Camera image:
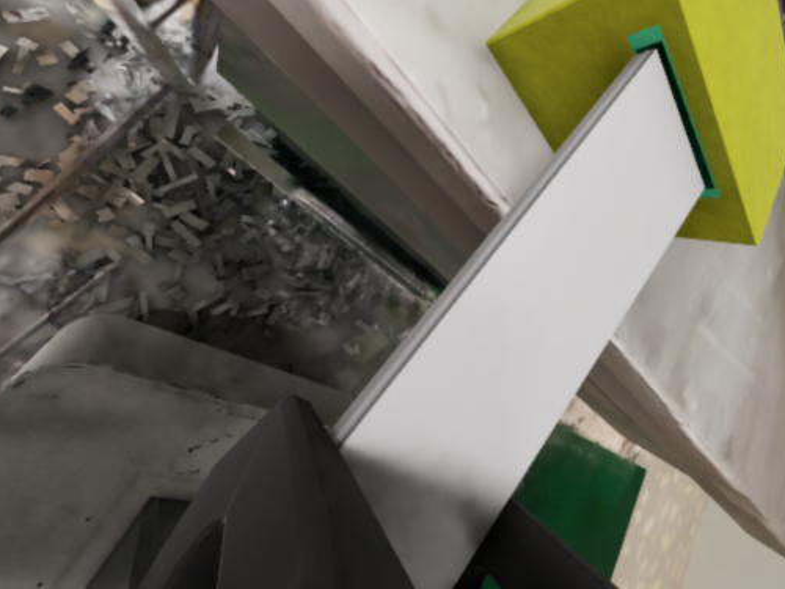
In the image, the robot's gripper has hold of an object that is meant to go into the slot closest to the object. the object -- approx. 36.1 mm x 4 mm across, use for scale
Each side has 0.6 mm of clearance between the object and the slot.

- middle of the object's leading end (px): (674, 127)
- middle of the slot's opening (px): (678, 125)
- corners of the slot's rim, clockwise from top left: (634, 49), (661, 40), (715, 189), (690, 188)
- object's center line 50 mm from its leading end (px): (534, 326)
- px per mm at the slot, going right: 5.2
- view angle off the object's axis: 49°
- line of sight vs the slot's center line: 43°

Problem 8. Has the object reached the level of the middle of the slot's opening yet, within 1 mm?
yes
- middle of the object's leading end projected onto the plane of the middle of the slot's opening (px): (675, 125)

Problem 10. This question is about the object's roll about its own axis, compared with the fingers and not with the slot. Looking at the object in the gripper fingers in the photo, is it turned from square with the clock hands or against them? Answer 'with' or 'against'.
with

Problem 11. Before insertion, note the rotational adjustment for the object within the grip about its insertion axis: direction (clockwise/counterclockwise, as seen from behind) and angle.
Counterclockwise, 2°

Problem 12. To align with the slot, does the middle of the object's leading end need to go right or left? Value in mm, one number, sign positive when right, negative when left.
+0.6

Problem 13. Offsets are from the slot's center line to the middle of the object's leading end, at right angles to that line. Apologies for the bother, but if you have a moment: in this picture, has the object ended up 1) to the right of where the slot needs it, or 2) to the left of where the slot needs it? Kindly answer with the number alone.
2

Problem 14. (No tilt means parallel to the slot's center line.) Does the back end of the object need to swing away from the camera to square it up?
No

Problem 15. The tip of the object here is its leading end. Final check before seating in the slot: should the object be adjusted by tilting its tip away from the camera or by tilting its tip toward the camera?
It should be adjusted by tilting its tip 5° away from the camera.

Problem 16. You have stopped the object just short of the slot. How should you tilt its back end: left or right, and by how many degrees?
Right, 5°

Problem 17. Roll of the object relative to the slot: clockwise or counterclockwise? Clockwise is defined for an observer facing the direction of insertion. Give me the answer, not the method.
clockwise

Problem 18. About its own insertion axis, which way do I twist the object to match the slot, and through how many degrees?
Counterclockwise, through 2 degrees.
